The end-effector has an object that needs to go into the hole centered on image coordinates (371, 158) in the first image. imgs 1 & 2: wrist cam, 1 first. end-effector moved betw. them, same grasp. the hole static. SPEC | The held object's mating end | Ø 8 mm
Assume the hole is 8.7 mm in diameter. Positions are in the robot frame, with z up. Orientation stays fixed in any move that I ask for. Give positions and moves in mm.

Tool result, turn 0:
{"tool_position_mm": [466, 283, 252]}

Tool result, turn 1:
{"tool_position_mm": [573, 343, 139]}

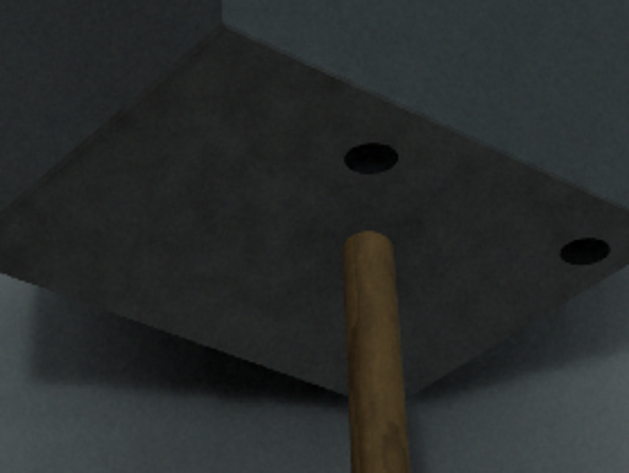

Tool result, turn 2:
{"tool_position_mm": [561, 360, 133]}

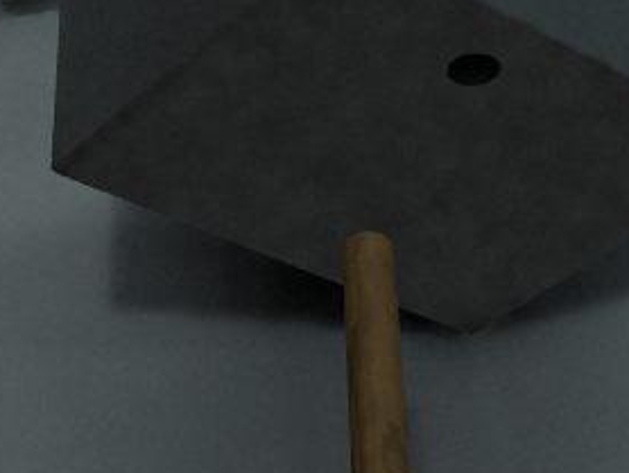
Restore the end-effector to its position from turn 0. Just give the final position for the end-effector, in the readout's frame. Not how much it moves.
[466, 283, 252]
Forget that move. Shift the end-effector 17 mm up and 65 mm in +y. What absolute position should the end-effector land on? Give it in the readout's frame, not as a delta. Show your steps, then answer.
Now at [561, 360, 133]
Move by [0, 65, 17]
x: 561 + 0 = 561
y: 360 + 65 = 425
z: 133 + 17 = 150
Answer: [561, 425, 150]
